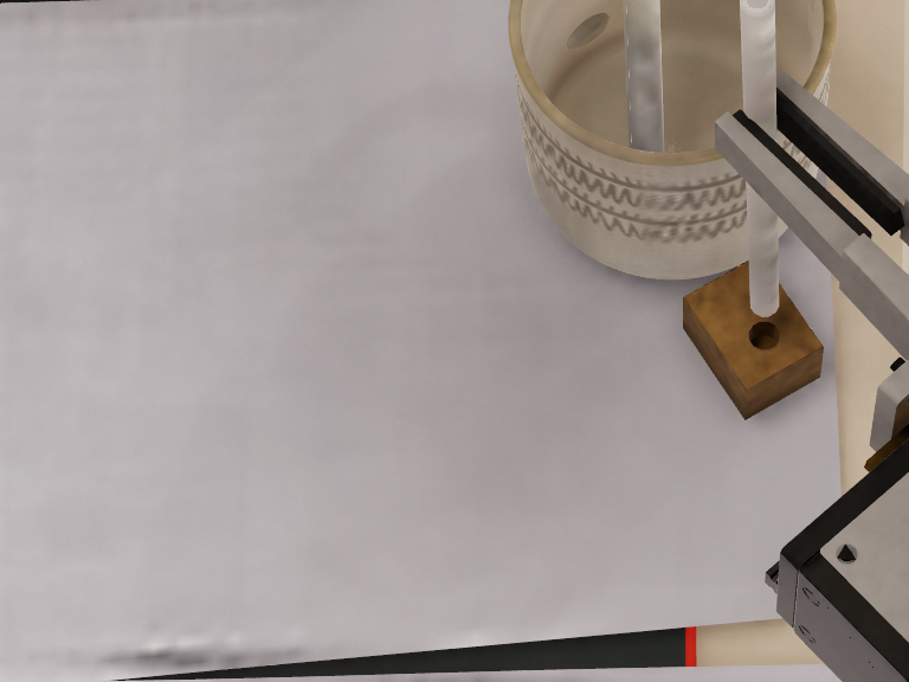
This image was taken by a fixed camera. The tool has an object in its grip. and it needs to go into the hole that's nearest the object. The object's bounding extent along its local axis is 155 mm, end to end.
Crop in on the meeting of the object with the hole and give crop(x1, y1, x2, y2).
crop(700, 240, 820, 360)
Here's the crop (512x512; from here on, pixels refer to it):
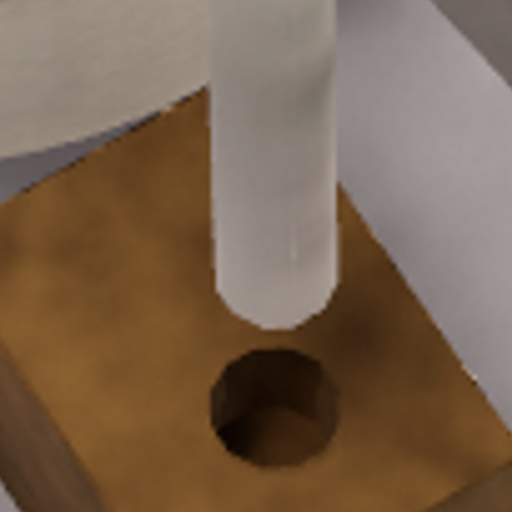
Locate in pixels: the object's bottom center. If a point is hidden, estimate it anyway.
[276, 281]
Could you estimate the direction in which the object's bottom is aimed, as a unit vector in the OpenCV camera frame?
[0.11, 0.43, 0.90]
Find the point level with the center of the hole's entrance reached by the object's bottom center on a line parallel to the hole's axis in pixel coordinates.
[270, 369]
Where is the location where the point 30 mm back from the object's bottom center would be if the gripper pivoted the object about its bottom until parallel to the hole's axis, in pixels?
[289, 86]
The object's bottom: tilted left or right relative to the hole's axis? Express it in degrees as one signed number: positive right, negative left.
+2
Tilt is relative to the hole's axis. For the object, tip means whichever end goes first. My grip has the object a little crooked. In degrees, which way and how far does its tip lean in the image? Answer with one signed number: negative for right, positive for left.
-2°
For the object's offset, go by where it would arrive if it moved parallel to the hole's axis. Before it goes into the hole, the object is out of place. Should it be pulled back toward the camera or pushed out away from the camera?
Pulled back
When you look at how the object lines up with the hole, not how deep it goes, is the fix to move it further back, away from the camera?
No
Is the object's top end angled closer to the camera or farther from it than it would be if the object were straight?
It's angled farther from the camera.
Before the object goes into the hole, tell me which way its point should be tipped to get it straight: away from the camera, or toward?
Away
